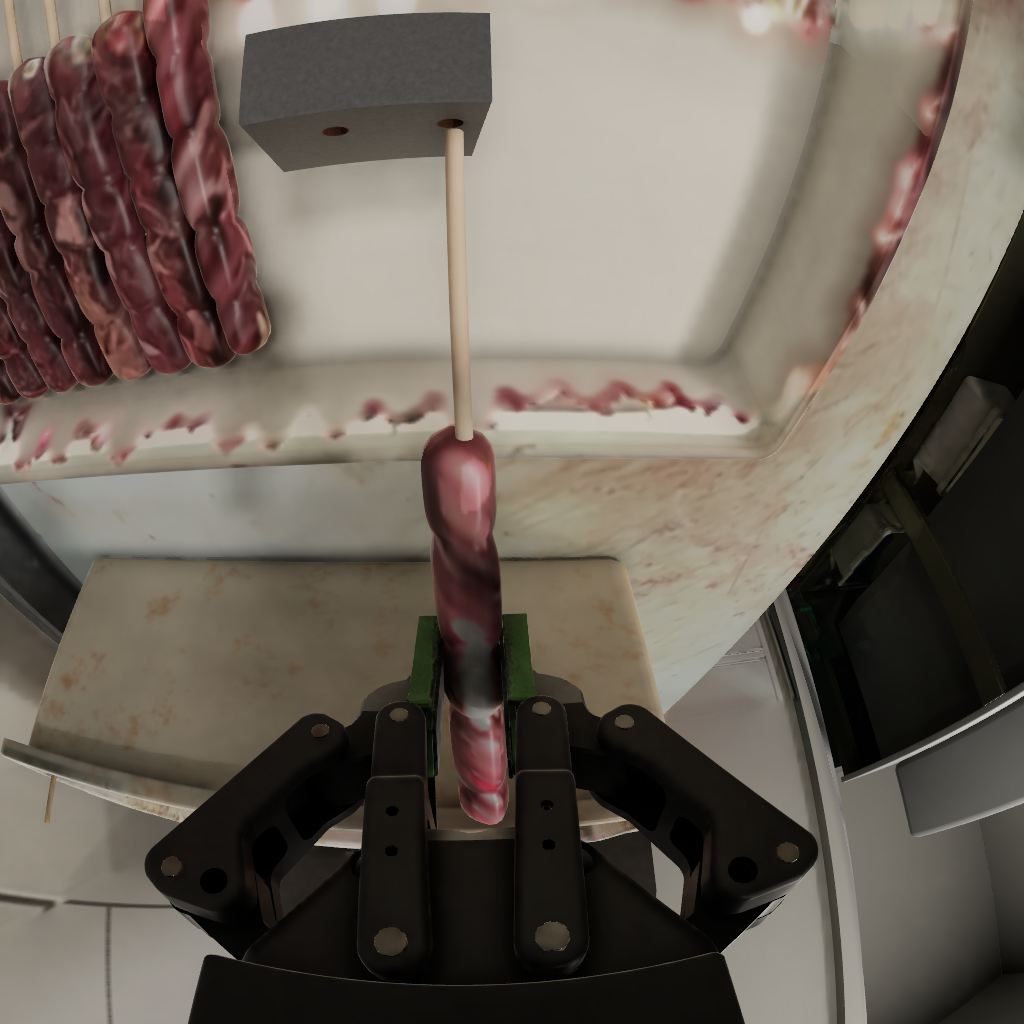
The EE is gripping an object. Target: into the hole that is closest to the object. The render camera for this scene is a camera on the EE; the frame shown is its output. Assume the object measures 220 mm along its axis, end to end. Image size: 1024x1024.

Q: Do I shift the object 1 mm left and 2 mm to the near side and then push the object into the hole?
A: Yes. It's already straight, so go ahead.

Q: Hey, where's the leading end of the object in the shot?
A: (454, 130)

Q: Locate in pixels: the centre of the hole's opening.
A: (450, 123)

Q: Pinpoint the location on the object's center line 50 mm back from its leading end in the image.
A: (459, 342)

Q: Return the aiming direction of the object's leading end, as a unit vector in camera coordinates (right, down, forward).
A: [-0.02, -0.92, -0.38]

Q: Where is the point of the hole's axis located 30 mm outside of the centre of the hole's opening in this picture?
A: (454, 248)

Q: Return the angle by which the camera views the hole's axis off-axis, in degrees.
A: 68°

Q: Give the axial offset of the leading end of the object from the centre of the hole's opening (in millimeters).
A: 1 mm

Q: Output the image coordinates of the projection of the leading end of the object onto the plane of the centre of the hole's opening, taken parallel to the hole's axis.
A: (454, 126)

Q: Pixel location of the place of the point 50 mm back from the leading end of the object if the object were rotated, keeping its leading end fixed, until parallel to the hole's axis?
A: (461, 342)

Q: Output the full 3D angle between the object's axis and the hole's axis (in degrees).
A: 1°
